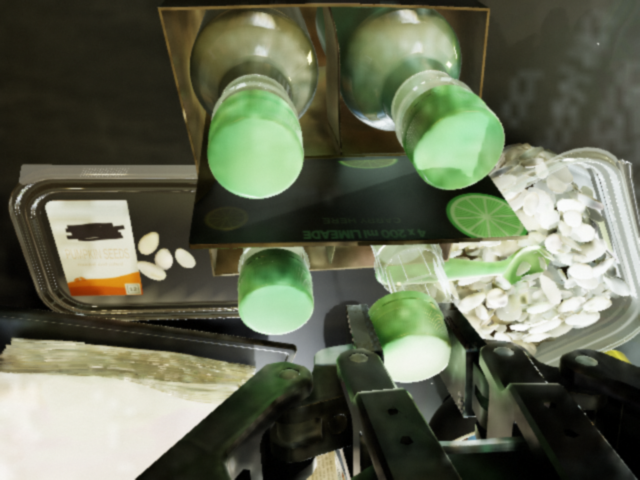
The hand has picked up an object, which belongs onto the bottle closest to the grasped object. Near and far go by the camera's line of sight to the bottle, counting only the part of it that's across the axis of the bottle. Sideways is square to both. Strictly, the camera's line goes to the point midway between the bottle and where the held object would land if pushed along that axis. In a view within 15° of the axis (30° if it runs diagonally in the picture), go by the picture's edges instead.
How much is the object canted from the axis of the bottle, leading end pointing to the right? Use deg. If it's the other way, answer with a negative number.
+4.0

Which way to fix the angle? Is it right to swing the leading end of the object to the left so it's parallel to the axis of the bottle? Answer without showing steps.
yes
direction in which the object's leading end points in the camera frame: [-0.05, -0.62, 0.79]
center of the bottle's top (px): (422, 295)
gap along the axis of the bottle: 6.6 mm
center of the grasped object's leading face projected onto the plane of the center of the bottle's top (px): (398, 303)

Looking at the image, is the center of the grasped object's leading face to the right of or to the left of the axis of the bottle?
left
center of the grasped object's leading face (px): (402, 316)
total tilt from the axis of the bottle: 4.0 degrees
